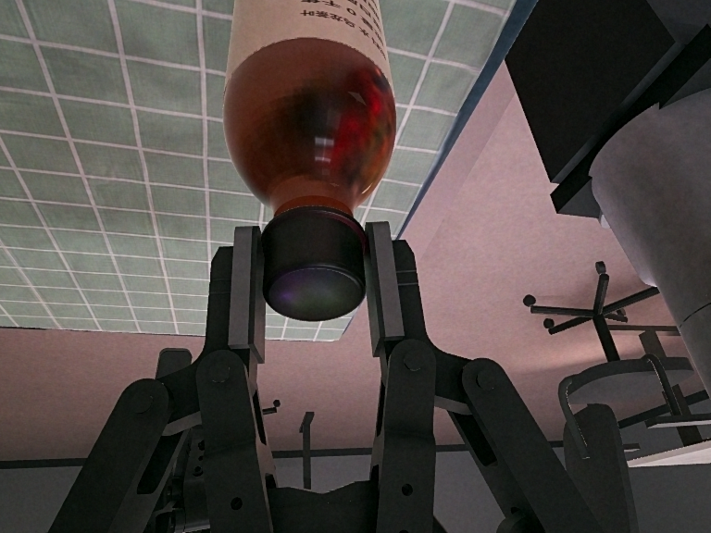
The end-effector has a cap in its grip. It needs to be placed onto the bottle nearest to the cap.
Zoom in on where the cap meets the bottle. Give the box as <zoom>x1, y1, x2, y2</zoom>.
<zoom>220, 160, 400, 340</zoom>
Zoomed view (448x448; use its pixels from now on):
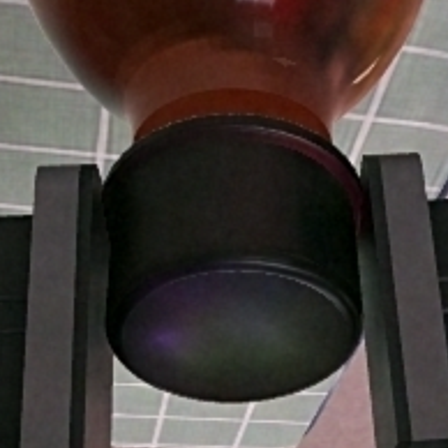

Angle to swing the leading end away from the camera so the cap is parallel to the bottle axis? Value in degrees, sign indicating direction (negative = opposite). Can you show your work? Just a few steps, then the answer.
If it were straight, the cap would be seen about 56° from end-on
It's seen about 48° from end-on
Its back end leans 56 - 48 = 8° towards the camera, so its leading end points away from the camera
Answer: -8

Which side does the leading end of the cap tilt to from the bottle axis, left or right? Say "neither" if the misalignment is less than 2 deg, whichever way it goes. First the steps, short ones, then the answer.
Leading end at (234, 206)
20 mm back along its center line: (235, 334)
If it were straight, that would be at (237, 345)
The difference has a component of 2.0 px left
At about 8.48 px/mm, that's 2.0 / 8.48 = 0.2 mm
Its back end leans asin(0.2 / 20) = 1° that way, so its leading end points right
Answer: neither

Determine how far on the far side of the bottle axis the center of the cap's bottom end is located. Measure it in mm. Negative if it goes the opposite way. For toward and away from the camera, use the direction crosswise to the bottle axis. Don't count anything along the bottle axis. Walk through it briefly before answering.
Leading end at (234, 206), bottle at (233, 153)
Gap along the axis ≈ 8.2 mm
Pushed straight on, it lands at (233, 155)
Its miss has a component of 2.4 px away from the camera
Scale that way ≈ 4.57 px/mm
Offset = 2.4 / 4.57 = 0.5 mm
Answer: +0.5
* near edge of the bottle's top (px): (231, 87)
